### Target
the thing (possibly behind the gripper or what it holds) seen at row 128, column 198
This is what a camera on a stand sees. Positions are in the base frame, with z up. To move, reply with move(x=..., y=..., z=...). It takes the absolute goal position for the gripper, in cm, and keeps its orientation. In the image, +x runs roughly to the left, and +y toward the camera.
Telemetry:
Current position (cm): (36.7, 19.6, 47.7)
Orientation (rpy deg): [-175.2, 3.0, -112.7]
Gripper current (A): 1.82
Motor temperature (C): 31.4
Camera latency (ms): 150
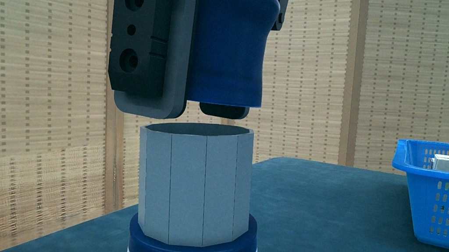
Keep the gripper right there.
move(x=36.7, y=19.6, z=47.7)
